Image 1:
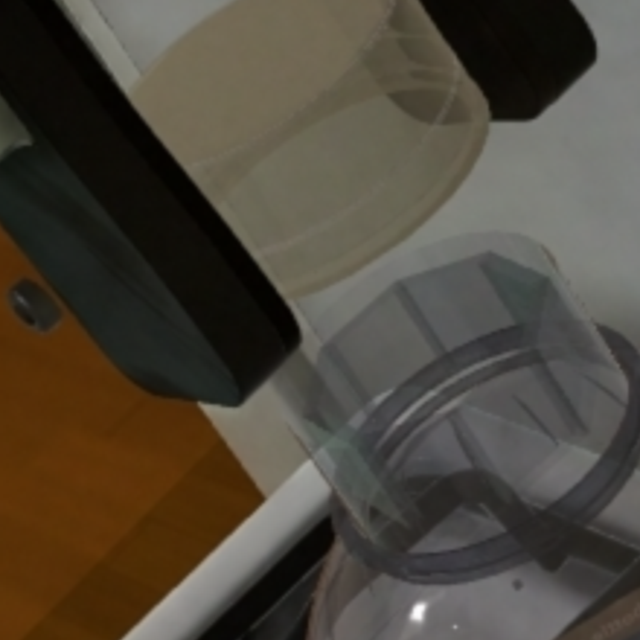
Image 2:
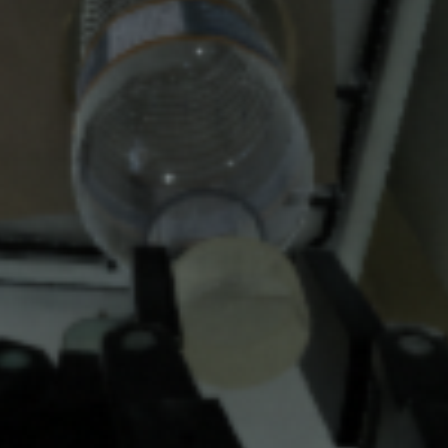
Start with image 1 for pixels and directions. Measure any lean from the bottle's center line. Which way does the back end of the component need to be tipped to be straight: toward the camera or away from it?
The back end needs to be tipped toward the camera.
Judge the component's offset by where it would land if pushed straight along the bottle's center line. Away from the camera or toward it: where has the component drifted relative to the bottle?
Away from it
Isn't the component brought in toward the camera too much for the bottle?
No
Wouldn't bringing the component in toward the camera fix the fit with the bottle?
Yes
